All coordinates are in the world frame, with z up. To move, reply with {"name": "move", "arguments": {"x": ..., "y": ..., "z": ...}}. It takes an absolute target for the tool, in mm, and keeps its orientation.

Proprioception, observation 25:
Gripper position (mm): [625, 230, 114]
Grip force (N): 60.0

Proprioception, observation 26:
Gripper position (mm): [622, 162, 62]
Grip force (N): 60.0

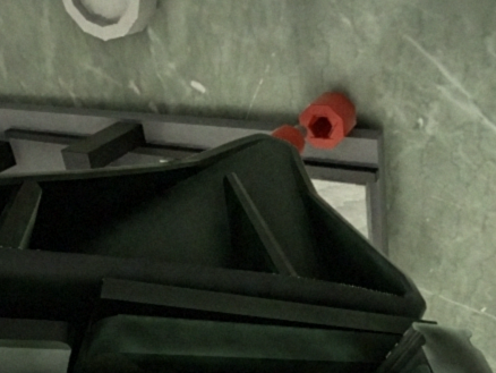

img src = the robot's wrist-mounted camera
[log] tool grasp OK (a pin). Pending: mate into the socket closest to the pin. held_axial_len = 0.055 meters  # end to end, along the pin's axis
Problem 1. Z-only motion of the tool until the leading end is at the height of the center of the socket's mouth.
{"name": "move", "arguments": {"x": 622, "y": 162, "z": 57}}
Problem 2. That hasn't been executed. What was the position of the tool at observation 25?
[625, 230, 114]
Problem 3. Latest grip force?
60.0 N
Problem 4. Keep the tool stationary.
{"name": "move", "arguments": {"x": 622, "y": 162, "z": 62}}
